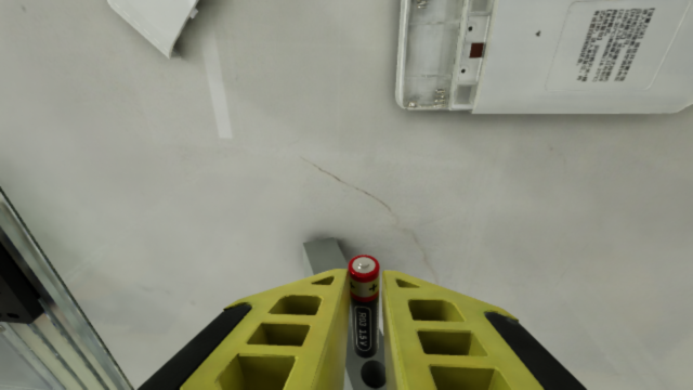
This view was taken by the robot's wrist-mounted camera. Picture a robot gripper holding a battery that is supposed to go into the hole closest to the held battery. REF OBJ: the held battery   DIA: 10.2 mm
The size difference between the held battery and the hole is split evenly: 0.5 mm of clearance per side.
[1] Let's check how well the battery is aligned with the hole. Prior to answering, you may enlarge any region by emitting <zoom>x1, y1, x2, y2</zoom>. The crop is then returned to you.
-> <zoom>270, 250, 410, 390</zoom>
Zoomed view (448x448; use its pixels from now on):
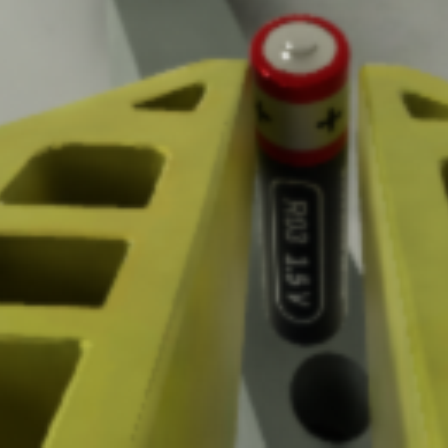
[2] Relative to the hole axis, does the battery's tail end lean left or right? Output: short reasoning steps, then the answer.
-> Leading end at (305, 308)
30 mm back along its center line: (301, 140)
If it were straight, that would be at (327, 140)
The difference has a component of 25.0 px left
At about 9.36 px/mm, that's 25.0 / 9.36 = 2.7 mm
Its tail end leans asin(2.7 / 30) = 5° that way, so its leading end points right
So: Left
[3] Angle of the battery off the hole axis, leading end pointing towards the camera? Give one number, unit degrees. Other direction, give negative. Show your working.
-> If it were straight, the battery would be seen about 32° from end-on
It's seen about 32° from end-on
Its tail end leans 32 - 32 = 0°
So: 0
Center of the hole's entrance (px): (332, 396)
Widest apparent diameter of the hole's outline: 94 px
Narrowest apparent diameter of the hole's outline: 83 px
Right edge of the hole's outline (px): (375, 407)
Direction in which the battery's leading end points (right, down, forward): [0.05, 0.87, 0.50]
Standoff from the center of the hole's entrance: 15.3 mm
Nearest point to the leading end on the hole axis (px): (344, 326)
